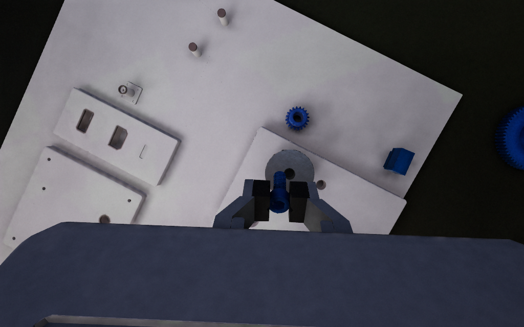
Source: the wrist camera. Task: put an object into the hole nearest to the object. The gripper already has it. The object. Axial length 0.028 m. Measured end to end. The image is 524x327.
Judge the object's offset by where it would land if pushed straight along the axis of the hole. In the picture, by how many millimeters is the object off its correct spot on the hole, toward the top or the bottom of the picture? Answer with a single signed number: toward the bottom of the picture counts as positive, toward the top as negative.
-2.4 mm
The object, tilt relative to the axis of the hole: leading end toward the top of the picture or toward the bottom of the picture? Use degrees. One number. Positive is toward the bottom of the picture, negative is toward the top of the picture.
-31
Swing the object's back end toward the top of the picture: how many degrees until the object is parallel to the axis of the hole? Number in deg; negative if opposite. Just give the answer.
+31
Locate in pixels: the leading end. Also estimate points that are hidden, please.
(279, 175)
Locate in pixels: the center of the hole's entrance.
(289, 173)
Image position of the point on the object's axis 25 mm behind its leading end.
(279, 201)
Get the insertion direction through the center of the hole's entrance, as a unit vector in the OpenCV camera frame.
[0.06, -0.05, 1.00]
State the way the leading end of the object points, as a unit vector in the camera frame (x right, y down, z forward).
[0.07, -0.57, 0.82]
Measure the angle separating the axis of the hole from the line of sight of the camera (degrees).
6°
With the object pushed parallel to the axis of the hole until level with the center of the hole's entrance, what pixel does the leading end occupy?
(279, 170)
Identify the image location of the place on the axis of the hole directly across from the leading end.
(292, 179)
